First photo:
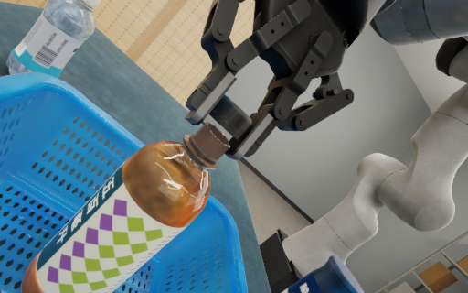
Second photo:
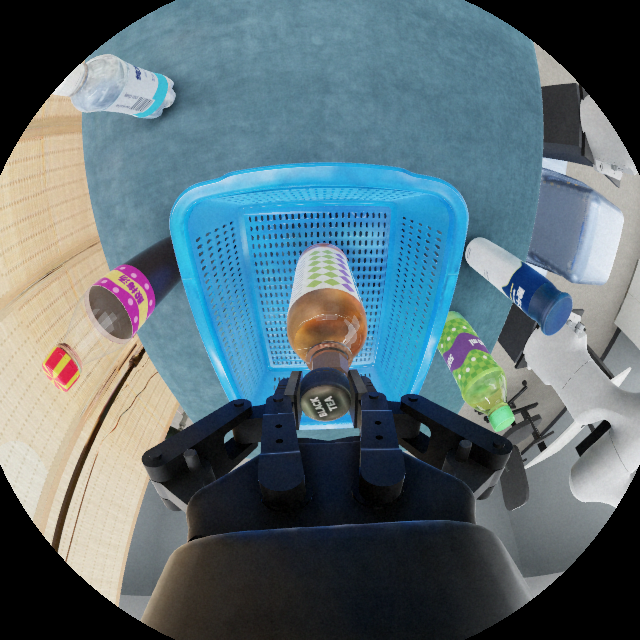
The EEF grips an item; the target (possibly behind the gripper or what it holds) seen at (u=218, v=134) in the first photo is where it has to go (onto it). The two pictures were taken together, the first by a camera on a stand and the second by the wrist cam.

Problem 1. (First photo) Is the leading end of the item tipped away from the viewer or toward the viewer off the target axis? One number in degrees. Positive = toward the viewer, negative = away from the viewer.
11
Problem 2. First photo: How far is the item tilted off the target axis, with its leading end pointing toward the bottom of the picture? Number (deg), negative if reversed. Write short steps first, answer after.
Leading end at (221, 125)
10 mm back along its center line: (231, 114)
If it were straight, that would be at (231, 115)
The difference has a component of 0.9 px toward the top of the picture
At about 1.5 px/mm, that's 0.9 / 1.5 = 0.6 mm
Its back end leans asin(0.6 / 10) = 3° that way, so its leading end points toward the bottom of the picture
So: 3
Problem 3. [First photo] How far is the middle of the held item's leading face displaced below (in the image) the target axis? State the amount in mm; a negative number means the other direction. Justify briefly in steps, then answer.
Leading end at (221, 125), target at (218, 134)
Gap along the axis ≈ 5.8 mm
Pushed straight on, it lands at (215, 131)
Its miss has a component of 4.9 px toward the top of the picture
Scale that way ≈ 1.47 px/mm
Offset = 4.9 / 1.47 = 3.3 mm
So: -3.3
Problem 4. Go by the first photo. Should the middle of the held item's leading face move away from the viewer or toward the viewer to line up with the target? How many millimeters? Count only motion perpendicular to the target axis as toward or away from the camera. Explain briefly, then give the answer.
The first photo: leading end at (221, 125), target at (218, 134)
The second photo: leading end at (325, 387), target at (330, 379)
Let g be the gap along the axis, d the offset away from the first photo's camera, and s the offset downward in the first photo
s ≈ -3.4 mm
In the first photo it looks 5.4 mm out along the axis: 0.98 g + 0.22 d = 5.4
In the second photo it looks 4.4 mm out along the axis: 0.75 g - 0.62 d + 0.21 s = 4.4
Solving: g = 5.8 mm, d = -1.2 mm
So: Away, 1.2 mm
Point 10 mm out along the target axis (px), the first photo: (229, 124)
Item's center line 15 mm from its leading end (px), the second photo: (325, 403)
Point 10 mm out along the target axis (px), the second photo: (331, 392)
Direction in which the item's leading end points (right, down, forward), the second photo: [-0.01, -0.39, 0.92]
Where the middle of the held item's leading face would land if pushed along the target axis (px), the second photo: (324, 380)
